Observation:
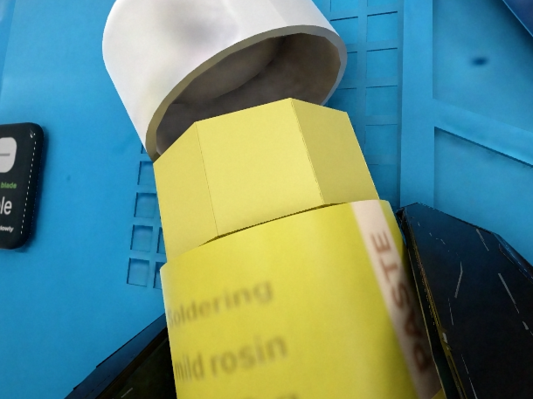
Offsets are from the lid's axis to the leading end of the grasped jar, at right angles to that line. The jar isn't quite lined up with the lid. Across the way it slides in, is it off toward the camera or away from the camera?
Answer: away
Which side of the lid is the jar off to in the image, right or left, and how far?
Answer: Left, 3.2 mm
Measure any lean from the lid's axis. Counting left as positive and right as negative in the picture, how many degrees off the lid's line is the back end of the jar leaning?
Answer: 15°
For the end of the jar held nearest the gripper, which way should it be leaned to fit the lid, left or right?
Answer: right
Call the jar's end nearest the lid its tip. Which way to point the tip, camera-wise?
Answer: Toward the camera.
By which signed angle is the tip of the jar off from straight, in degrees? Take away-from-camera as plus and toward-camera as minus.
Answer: +2°
